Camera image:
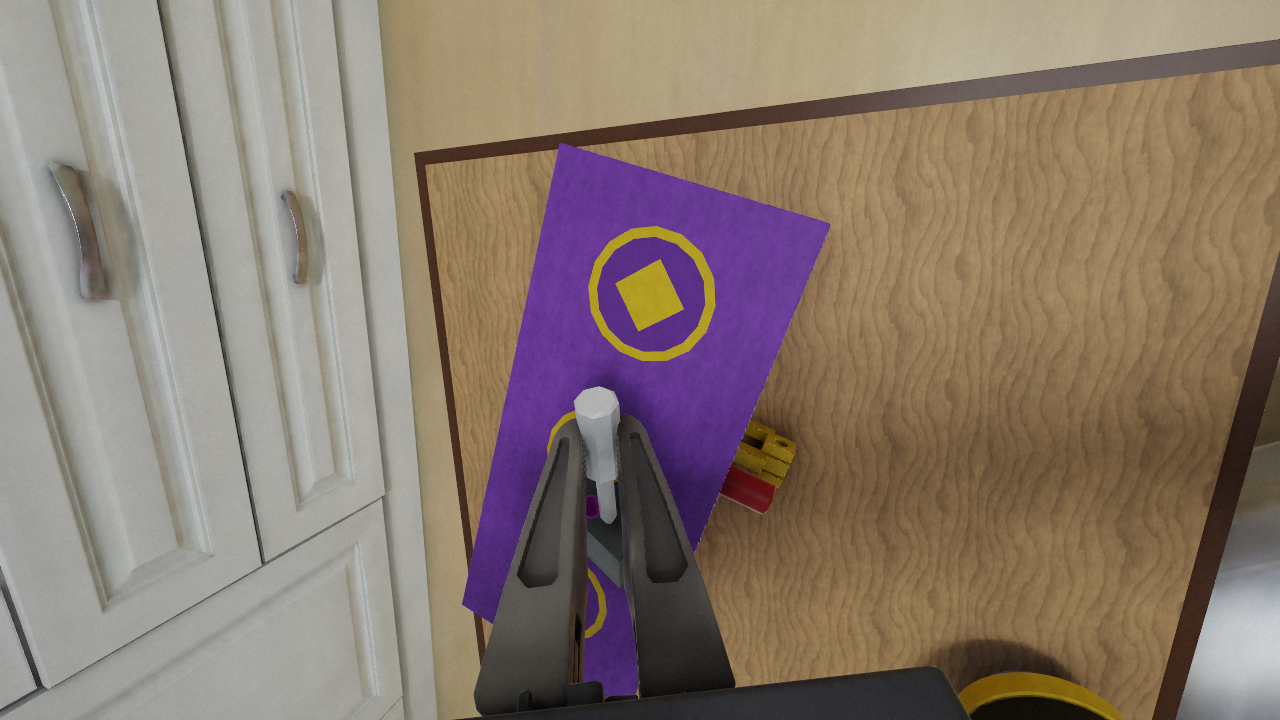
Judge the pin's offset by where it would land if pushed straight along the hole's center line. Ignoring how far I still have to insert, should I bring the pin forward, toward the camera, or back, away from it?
I should bring it back.
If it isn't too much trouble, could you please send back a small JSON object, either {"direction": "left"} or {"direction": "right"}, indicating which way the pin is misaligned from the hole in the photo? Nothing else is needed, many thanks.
{"direction": "right"}
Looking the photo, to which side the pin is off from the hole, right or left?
Right
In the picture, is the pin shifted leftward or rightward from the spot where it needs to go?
It's shifted rightward.
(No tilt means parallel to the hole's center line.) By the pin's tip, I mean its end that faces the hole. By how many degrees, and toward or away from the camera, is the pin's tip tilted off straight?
12 degrees, toward the camera.
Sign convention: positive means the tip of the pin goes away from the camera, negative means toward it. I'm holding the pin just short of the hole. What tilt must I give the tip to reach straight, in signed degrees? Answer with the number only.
12
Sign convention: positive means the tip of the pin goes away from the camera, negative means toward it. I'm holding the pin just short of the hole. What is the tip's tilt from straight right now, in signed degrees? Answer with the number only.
-12
